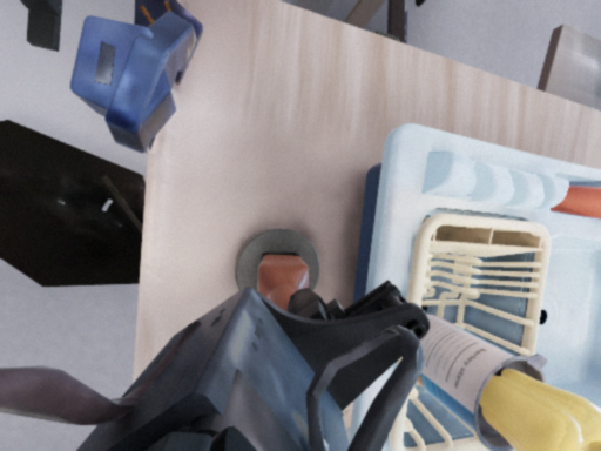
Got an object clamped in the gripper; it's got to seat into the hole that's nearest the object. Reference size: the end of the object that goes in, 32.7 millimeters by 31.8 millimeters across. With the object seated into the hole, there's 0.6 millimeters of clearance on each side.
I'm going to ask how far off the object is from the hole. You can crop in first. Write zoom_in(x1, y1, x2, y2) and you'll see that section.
zoom_in(230, 210, 360, 340)
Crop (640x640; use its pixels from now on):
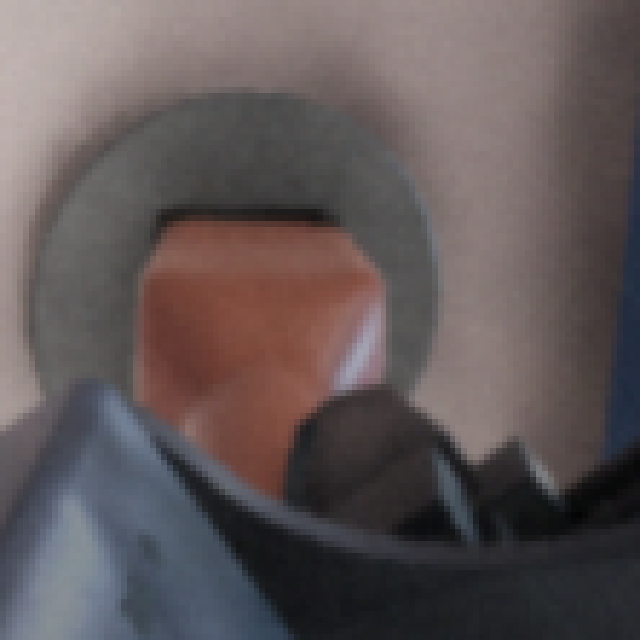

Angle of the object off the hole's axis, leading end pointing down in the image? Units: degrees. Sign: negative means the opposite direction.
-2.4

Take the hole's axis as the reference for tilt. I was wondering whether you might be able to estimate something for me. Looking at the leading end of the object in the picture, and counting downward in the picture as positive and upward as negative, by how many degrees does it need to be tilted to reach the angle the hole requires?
+2.4°

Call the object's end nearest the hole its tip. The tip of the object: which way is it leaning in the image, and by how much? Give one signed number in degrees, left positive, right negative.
-13.4°

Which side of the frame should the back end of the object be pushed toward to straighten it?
Right
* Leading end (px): [254, 313]
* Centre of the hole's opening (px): [245, 303]

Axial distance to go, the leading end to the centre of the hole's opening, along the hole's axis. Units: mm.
Hard to tell at this size: roughly 1 to 27 mm. A closer look would settle it.
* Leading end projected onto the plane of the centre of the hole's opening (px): [244, 304]
